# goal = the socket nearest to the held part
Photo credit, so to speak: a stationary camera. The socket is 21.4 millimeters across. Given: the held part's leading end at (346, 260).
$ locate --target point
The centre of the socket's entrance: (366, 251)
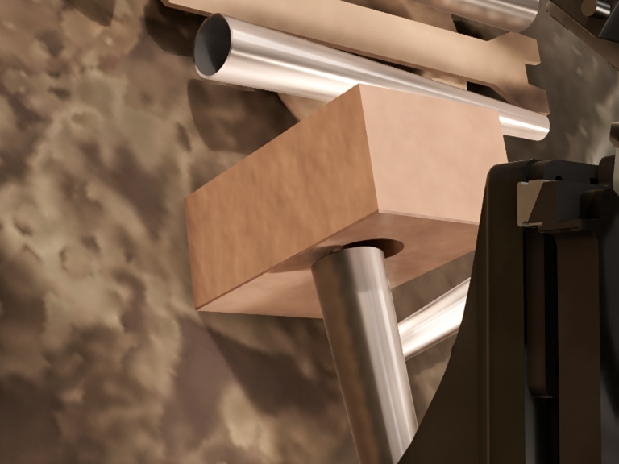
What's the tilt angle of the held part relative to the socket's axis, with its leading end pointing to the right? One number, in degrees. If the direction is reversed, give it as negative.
-4

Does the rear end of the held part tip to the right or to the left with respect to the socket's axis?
Right

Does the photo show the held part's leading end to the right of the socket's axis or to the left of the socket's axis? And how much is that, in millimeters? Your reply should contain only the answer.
Left, 5.6 mm
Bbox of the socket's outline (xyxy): [327, 238, 404, 263]
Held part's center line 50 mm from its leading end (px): (386, 434)
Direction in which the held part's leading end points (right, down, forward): [-0.20, -0.92, 0.33]
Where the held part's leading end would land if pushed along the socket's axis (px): (346, 254)
